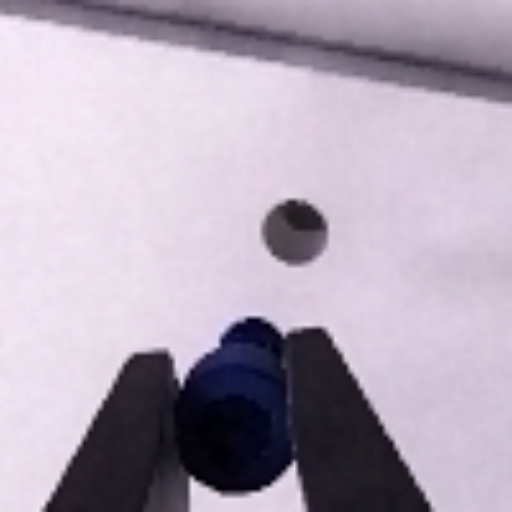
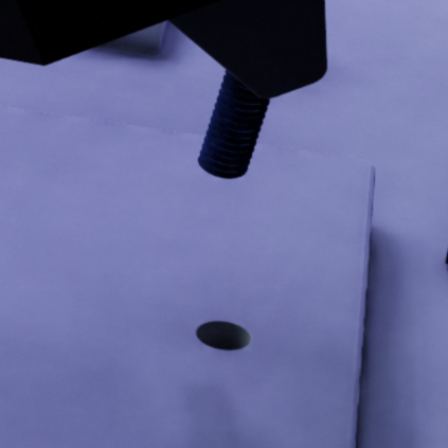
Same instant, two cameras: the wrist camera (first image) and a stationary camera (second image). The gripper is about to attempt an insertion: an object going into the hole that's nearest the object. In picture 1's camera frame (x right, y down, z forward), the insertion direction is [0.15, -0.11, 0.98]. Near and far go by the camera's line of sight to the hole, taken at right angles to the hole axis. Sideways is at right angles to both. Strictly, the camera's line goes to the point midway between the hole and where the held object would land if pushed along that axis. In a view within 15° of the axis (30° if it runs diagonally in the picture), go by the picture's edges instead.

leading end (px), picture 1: (253, 351)
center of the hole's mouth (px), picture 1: (295, 232)
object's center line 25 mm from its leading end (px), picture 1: (237, 419)
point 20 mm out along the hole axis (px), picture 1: (273, 284)
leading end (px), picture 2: (222, 165)
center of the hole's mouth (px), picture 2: (223, 335)
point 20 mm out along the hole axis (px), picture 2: (238, 230)
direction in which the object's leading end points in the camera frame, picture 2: [-0.23, 0.80, 0.56]
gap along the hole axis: 31.0 mm
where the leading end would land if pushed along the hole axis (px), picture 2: (199, 330)
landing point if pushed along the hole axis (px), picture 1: (289, 260)
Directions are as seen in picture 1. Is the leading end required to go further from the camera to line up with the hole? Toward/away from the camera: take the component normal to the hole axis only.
no
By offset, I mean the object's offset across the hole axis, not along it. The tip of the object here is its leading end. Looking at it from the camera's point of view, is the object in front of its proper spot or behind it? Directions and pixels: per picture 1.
behind
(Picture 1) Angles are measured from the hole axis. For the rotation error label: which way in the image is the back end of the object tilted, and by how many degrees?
Right, 3°
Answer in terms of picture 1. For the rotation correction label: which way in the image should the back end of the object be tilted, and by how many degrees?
Left, 3°
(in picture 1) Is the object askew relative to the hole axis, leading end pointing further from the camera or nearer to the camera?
further
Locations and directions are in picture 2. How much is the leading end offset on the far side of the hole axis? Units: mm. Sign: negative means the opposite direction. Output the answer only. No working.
0.3
